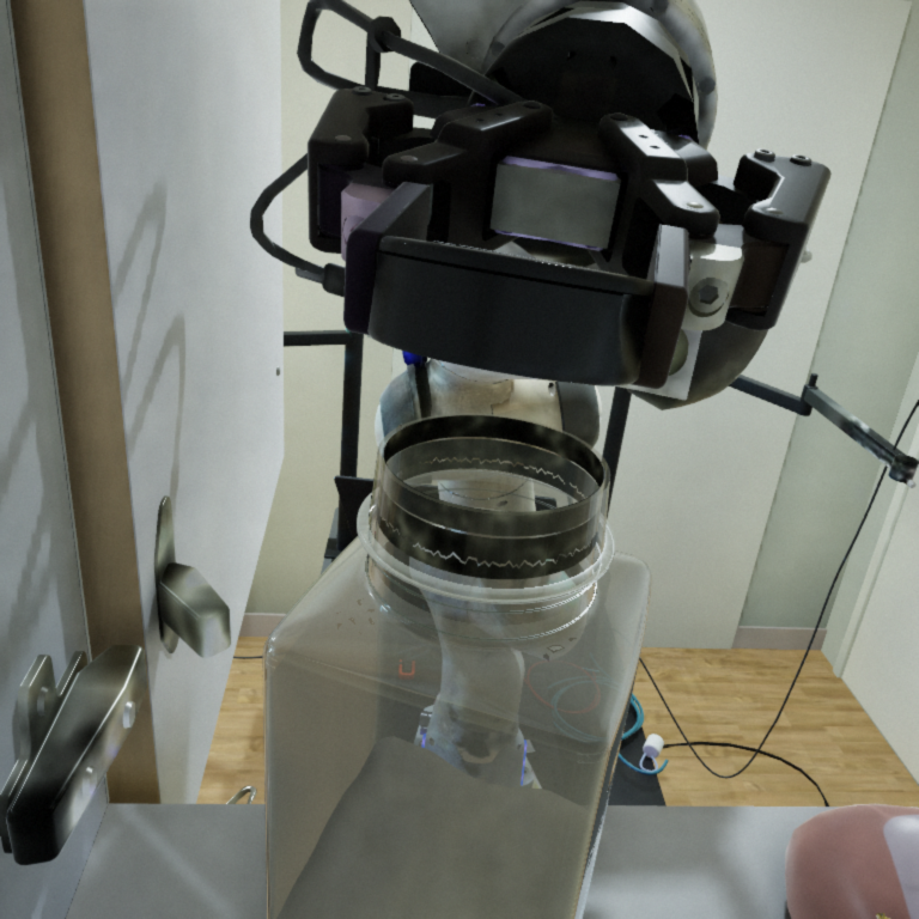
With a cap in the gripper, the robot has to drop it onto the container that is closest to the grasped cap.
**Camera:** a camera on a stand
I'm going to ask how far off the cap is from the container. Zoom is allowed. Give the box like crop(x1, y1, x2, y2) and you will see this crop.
crop(220, 220, 640, 640)
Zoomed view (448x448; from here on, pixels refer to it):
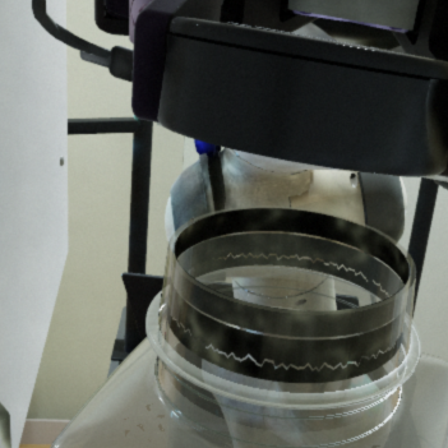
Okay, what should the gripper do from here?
Tilt the cap's tail end 4 degrees to the left and 12 degrees nearer to the camera, pivoting on its lower end. Move the cap 3.8 mm nearer to the camera. Then guide it straight on.
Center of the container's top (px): [292, 253]
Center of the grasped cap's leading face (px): [301, 144]
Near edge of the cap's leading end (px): [300, 163]
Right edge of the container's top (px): [417, 267]
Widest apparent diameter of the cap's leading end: 291 px
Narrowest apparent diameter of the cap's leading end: 33 px
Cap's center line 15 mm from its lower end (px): [315, 64]
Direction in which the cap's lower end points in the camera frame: [-0.16, 0.96, 0.24]
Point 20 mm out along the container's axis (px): [303, 156]
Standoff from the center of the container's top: 21.1 mm
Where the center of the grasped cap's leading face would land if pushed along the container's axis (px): [289, 245]
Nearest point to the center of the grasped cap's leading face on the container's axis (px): [304, 151]
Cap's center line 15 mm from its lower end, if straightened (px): [310, 65]
